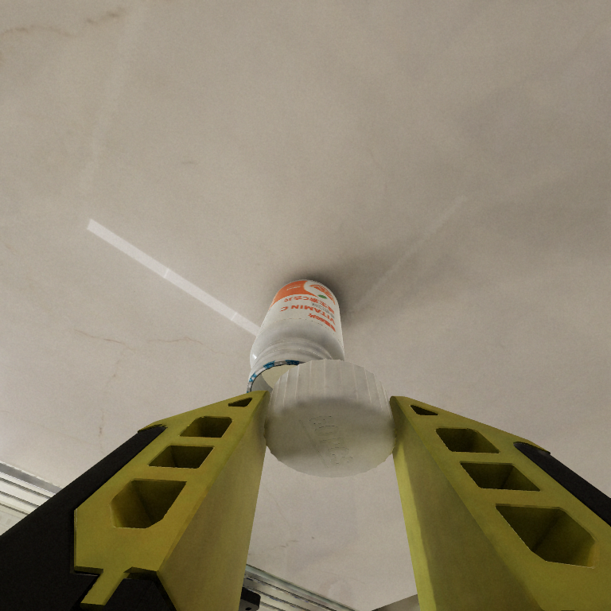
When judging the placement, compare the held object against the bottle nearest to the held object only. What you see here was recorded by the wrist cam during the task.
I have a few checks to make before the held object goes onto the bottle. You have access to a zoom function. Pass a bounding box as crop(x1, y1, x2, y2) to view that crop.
crop(160, 270, 440, 550)
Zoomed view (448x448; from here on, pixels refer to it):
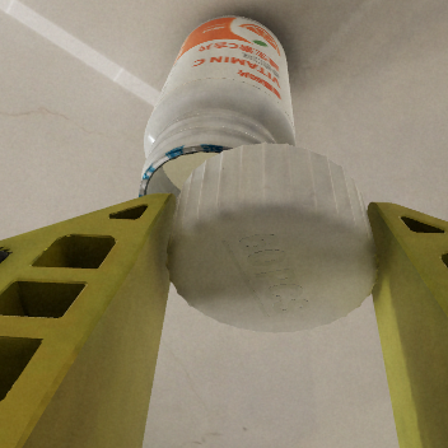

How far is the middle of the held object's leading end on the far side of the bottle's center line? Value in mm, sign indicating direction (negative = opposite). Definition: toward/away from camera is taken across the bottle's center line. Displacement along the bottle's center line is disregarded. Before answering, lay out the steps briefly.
Leading end at [269, 213], bottle at [210, 205]
Gap along the axis ≈ 4.2 mm
Pushed straight on, it lands at [269, 199]
Its miss has a component of 10.8 px towards the camera
Scale that way ≈ 3.14 px/mm
Offset = 10.8 / 3.14 = 3.4 mm
=> -3.4

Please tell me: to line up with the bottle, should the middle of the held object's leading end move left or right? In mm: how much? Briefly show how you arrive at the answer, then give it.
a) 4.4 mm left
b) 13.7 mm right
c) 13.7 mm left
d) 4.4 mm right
Leading end at [269, 213], bottle at [210, 205]
Gap along the axis ≈ 4.2 mm
Pushed straight on, it lands at [269, 199]
Its miss has a component of 57.6 px right
Scale that way ≈ 4.2 px/mm
Offset = 57.6 / 4.2 = 13.7 mm
=> c

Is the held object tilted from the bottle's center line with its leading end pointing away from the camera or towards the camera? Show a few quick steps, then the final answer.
Leading end at [269, 213]
10 mm back along its center line: [270, 252]
If it were straight, that would be at [269, 251]
The difference has a component of 2.0 px away from the camera
At about 3.41 px/mm, that's 2.0 / 3.41 = 0.6 mm
Its tail end leans asin(0.6 / 10) = 3° that way, so its leading end points towards the camera
=> towards

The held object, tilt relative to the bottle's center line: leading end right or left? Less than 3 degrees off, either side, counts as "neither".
neither

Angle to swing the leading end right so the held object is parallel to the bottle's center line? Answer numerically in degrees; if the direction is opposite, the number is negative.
1

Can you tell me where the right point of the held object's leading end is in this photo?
[362, 220]

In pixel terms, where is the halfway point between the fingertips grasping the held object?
[269, 210]

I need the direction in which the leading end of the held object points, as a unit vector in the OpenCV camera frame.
[0.06, -0.48, 0.87]

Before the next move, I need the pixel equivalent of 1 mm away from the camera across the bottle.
3.1

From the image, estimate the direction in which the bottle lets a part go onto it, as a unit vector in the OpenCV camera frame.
[0.07, -0.43, 0.90]
